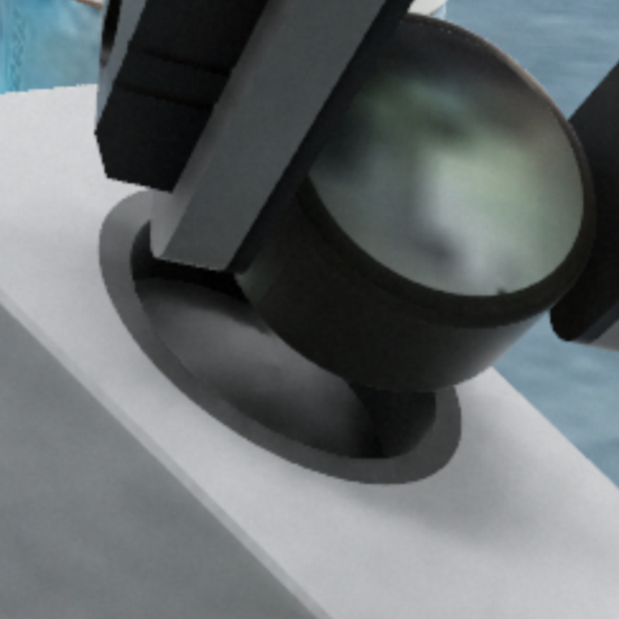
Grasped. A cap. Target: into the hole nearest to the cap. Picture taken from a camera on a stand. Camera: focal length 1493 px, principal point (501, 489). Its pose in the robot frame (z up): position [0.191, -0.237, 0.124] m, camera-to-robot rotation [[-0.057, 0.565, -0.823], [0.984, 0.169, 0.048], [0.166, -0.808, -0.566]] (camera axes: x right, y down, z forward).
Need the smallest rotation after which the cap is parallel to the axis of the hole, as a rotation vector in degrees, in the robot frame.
[-1, -23, 11]
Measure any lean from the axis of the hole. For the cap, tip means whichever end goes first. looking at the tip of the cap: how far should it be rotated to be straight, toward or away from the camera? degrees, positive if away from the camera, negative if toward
-26°
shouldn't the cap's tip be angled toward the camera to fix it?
yes
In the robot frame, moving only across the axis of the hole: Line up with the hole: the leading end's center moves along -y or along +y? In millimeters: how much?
-y, 2.3 mm
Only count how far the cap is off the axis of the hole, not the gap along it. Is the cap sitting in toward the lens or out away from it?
out
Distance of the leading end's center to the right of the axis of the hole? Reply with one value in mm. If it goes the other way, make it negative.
1.7
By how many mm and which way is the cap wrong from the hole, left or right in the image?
1.7 mm right
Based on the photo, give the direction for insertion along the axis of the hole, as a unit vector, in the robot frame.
[0.00, -0.44, -0.90]
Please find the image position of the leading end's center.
(377, 244)
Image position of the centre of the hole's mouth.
(290, 329)
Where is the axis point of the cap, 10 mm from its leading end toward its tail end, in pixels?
(426, 186)
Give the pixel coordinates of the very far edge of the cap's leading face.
(452, 145)
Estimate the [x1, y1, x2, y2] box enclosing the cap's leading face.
[217, 99, 524, 397]
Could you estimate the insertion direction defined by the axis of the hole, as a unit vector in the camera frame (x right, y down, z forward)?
[-0.58, 0.65, 0.49]
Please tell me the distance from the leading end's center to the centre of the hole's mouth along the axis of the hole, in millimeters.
8.8 mm
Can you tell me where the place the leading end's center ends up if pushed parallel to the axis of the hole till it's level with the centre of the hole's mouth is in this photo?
(325, 314)
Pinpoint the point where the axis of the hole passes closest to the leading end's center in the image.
(343, 256)
